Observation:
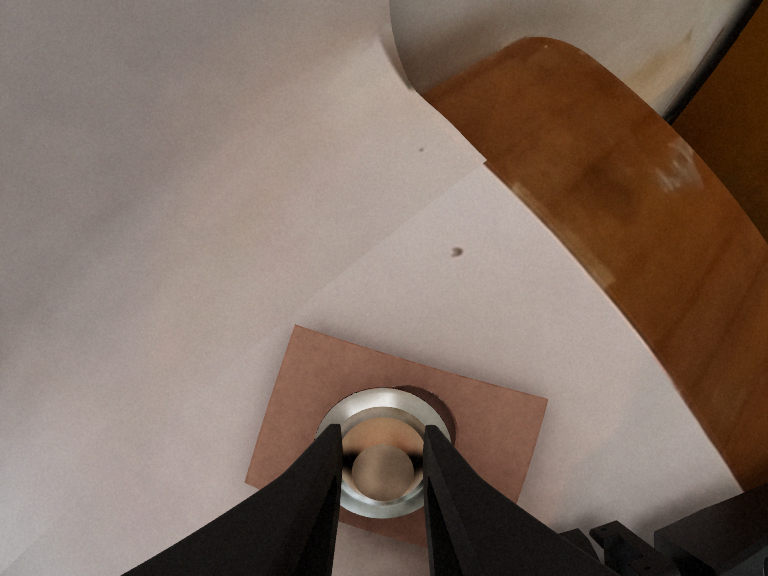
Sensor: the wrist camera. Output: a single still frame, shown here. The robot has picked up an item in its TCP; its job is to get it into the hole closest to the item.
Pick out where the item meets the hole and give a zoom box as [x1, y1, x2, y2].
[250, 330, 490, 570]
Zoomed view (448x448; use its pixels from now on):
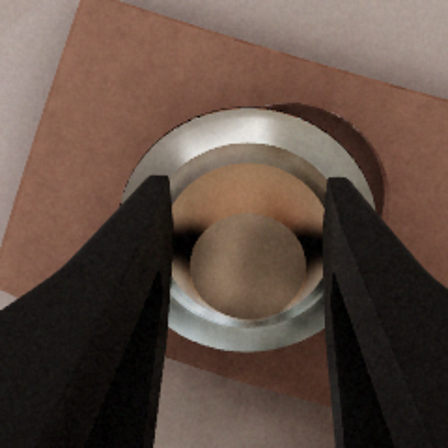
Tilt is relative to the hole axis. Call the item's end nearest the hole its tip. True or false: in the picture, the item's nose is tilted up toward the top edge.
True
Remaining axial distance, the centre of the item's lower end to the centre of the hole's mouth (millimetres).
Unclear from nearly end-on: probably 24 to 42 mm. A side view would settle it.
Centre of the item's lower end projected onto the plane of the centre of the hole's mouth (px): (260, 204)
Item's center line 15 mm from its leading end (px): (247, 257)
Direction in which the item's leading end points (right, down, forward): [-0.01, 0.16, 0.99]
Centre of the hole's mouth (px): (288, 203)
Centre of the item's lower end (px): (247, 232)
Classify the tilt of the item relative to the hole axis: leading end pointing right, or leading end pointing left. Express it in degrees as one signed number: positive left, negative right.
5
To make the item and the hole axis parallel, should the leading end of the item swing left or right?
Right
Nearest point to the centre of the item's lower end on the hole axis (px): (283, 230)
